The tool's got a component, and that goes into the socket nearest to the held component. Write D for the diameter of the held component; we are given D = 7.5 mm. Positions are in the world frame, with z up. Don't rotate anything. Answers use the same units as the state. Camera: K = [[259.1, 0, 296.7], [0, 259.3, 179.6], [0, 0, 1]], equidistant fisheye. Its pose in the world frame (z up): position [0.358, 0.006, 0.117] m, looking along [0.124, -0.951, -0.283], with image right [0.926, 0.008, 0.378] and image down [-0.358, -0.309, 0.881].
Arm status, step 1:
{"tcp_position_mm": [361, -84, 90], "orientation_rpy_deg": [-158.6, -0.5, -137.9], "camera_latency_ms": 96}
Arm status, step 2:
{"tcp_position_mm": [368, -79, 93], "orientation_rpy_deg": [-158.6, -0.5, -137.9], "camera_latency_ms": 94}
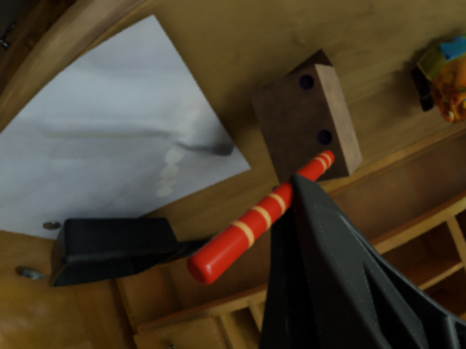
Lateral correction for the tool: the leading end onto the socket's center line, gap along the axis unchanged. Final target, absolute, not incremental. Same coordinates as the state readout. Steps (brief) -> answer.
Now at [368, -79, 93]
Move by [-5, 0, -8]
x: 368 - 5 = 363
y: -79 + 0 = -79
z: 93 - 8 = 85
So: [363, -79, 85]
